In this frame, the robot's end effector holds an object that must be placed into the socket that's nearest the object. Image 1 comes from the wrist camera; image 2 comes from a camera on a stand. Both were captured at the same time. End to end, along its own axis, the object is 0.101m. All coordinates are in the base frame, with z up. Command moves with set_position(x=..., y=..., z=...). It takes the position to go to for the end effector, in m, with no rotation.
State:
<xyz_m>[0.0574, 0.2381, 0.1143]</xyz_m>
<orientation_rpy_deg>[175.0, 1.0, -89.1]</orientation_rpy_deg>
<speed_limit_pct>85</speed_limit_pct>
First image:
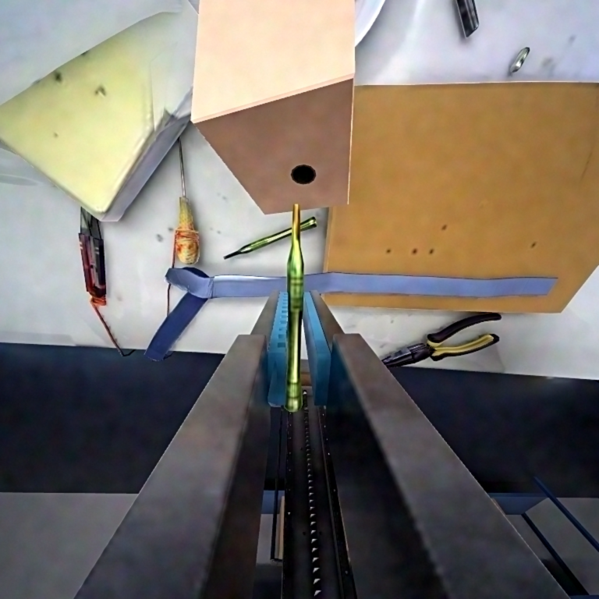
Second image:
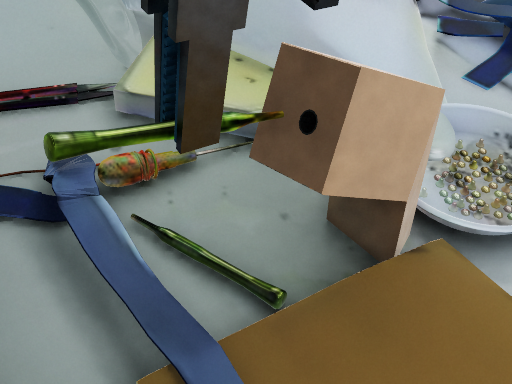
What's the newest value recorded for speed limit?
85%
